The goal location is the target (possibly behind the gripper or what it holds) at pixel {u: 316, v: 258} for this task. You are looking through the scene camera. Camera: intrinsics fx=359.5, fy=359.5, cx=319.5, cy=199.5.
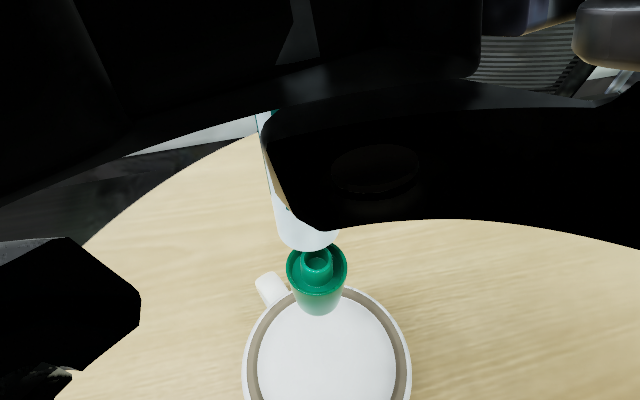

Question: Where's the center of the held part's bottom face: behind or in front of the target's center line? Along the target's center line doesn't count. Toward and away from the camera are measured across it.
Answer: behind
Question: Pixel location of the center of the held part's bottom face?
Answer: [308, 226]
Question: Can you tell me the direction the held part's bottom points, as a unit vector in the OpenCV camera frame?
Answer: [0.03, 0.64, 0.77]
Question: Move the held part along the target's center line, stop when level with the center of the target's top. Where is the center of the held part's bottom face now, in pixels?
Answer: [309, 234]
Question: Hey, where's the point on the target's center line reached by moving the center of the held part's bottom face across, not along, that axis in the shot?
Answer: [315, 249]
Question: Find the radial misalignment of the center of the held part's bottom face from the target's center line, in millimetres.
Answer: 8
